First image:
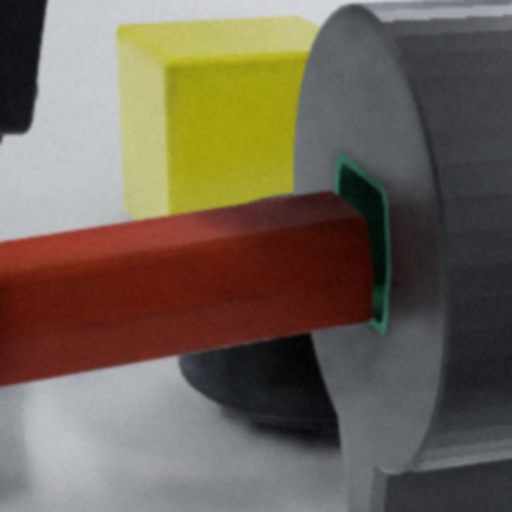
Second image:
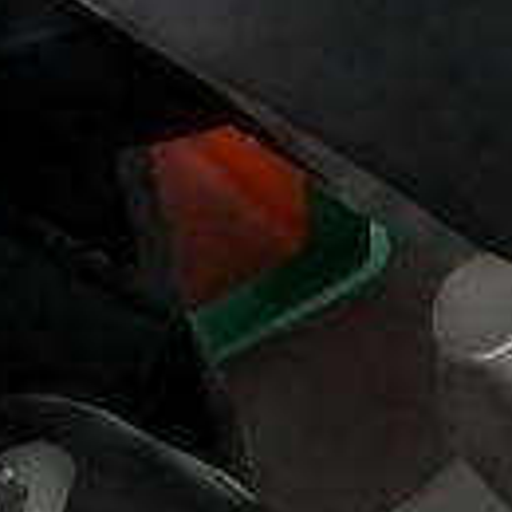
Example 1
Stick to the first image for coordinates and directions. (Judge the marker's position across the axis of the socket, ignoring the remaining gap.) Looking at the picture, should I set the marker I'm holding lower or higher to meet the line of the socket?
higher
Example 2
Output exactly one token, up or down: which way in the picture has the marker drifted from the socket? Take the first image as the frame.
down
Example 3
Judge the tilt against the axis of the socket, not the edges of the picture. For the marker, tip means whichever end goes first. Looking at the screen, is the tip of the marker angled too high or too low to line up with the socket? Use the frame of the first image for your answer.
Too high
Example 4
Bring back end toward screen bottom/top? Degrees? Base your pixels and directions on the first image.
Toward screen top, 3.8°
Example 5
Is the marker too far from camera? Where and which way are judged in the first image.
No
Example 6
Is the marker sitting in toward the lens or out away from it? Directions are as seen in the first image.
in
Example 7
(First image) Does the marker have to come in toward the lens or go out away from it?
out
